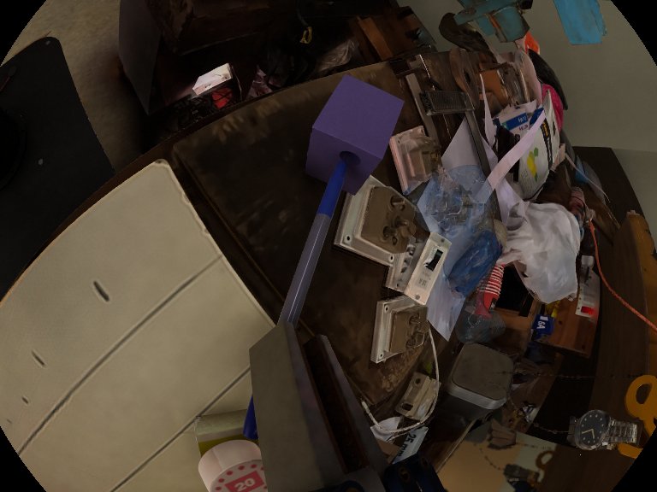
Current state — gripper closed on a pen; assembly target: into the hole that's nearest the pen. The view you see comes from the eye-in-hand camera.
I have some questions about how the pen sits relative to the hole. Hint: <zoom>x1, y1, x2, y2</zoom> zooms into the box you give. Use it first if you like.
<zoom>290, 130, 390, 230</zoom>
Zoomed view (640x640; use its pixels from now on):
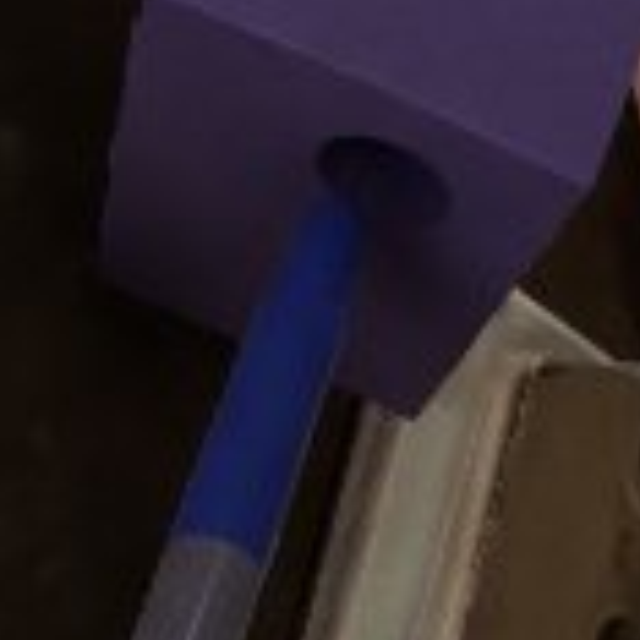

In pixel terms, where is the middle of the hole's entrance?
(383, 181)

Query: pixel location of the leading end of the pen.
(337, 219)

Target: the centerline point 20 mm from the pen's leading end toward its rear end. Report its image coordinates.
(275, 391)

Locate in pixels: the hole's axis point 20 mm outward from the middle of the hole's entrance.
(297, 370)

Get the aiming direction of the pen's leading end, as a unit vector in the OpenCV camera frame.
[0.28, -0.87, 0.40]

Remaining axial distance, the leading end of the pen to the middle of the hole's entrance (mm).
3 mm

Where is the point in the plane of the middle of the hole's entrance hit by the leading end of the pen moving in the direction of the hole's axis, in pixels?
(350, 191)

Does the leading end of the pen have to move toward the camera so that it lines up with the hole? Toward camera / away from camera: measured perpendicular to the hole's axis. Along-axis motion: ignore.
Yes

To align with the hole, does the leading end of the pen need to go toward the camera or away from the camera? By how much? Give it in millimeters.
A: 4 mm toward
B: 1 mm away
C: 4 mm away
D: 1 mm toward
A

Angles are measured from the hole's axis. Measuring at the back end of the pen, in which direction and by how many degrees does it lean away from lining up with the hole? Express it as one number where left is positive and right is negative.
-4°

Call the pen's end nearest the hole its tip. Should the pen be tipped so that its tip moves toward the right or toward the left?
Its tip should move toward the right.

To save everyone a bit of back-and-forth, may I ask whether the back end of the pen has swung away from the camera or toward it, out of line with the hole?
Toward

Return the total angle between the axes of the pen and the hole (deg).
13
